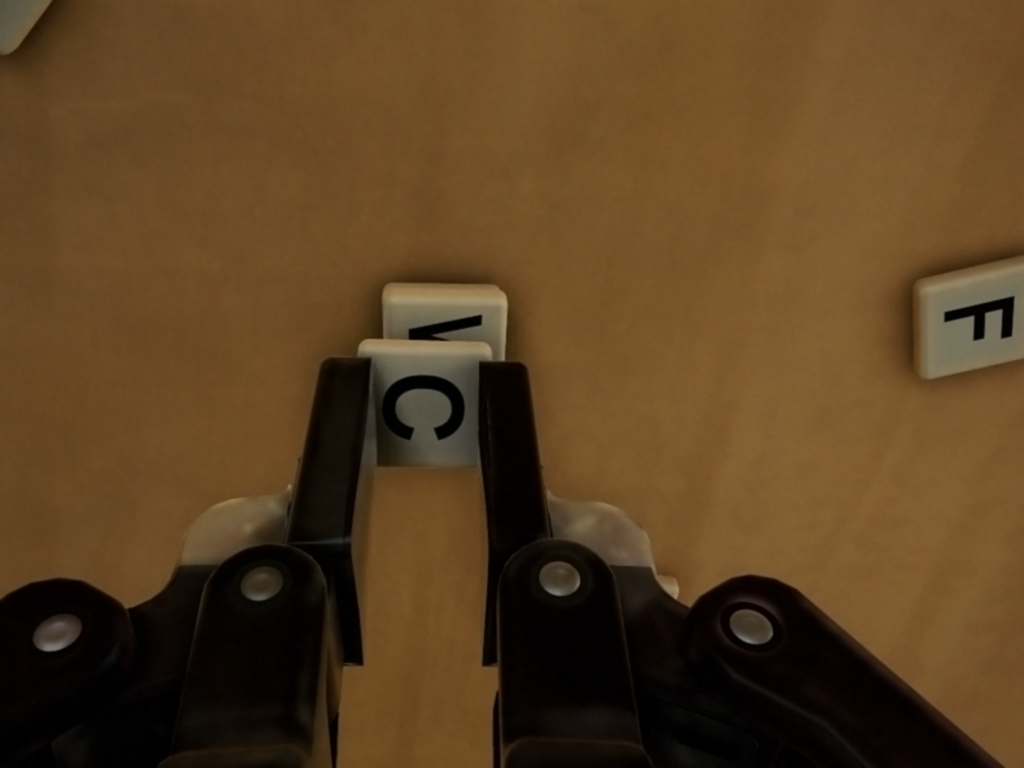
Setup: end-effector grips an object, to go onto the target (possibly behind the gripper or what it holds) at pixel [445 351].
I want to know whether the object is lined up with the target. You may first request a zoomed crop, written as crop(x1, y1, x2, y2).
crop(260, 190, 560, 490)
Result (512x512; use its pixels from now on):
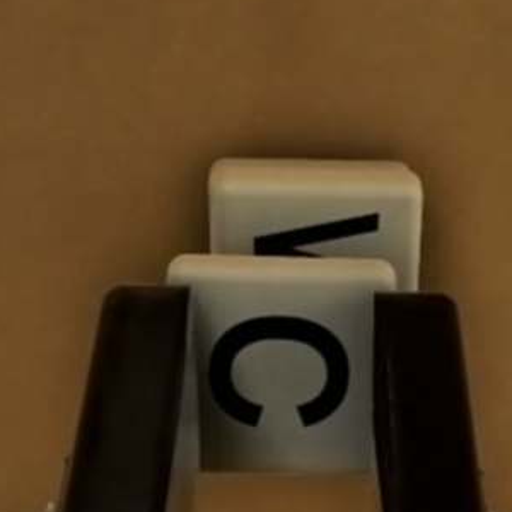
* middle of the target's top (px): [317, 276]
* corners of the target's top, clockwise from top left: [212, 184], [424, 188], [414, 361], [216, 358]
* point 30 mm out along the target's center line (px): [315, 481]

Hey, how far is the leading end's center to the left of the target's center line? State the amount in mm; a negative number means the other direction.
+3

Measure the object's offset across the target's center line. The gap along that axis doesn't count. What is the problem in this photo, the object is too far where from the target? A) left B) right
A
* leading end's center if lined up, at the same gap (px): [316, 359]
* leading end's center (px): [280, 357]
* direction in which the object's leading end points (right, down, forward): [-0.07, -0.37, 0.93]

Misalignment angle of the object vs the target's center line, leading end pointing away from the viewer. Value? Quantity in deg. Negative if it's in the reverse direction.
+12
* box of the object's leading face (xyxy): [168, 250, 395, 458]
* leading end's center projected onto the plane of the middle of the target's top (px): [284, 274]

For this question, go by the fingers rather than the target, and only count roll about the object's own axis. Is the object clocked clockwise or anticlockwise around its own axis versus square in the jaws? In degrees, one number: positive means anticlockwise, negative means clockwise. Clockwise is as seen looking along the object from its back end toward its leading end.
-1

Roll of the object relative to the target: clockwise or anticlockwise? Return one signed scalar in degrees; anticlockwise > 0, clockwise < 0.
-1
